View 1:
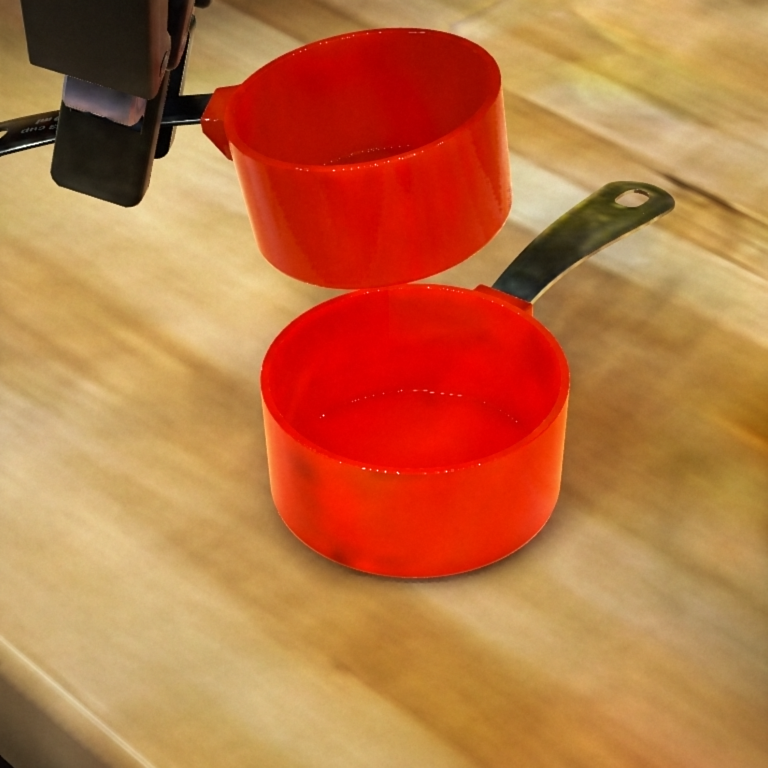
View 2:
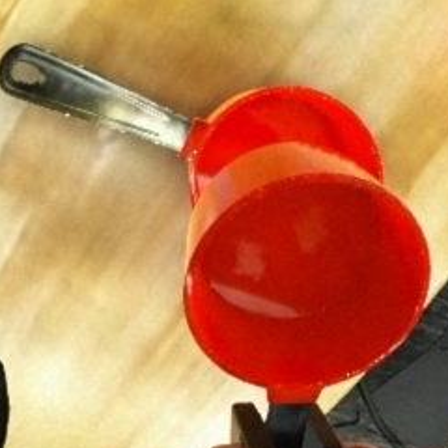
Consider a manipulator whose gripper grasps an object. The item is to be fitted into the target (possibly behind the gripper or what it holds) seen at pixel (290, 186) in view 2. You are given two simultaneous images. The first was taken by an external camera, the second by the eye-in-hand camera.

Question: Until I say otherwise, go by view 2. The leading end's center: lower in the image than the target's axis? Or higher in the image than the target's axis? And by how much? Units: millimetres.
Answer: 9 mm lower

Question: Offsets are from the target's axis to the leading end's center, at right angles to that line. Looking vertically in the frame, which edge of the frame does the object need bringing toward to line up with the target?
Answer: The top edge

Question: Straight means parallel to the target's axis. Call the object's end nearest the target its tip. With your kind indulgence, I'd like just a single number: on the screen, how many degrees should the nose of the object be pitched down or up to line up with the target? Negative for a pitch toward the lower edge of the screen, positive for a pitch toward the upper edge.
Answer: -9°

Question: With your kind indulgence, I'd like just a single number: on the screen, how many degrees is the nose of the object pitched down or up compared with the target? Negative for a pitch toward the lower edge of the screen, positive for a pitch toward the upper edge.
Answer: +9°

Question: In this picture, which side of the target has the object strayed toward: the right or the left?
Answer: It has strayed toward the left.

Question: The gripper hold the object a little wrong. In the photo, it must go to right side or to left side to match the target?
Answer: Right side

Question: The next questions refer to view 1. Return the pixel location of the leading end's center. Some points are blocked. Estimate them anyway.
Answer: [383, 219]

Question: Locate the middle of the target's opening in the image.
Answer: [414, 372]

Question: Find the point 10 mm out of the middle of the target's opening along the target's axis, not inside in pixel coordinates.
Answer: [414, 339]

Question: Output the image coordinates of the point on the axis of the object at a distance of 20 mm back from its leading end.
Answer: [369, 143]

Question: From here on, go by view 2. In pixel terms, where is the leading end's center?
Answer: [289, 238]

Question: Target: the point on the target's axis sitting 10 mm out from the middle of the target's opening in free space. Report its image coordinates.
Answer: [296, 192]

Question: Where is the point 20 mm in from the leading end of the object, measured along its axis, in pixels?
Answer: [303, 272]

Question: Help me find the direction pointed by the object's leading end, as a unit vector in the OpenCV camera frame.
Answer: [0.00, -0.58, 0.82]

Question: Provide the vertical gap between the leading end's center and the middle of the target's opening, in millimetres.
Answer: 37

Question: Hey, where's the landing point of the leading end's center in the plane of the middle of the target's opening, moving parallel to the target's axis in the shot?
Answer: [267, 208]

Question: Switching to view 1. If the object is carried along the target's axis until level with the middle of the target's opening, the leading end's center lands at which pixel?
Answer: [385, 348]

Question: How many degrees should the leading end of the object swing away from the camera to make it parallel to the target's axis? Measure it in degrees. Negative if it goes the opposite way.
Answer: 2

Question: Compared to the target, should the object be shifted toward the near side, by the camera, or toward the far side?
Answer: Toward the near side, 10 mm.
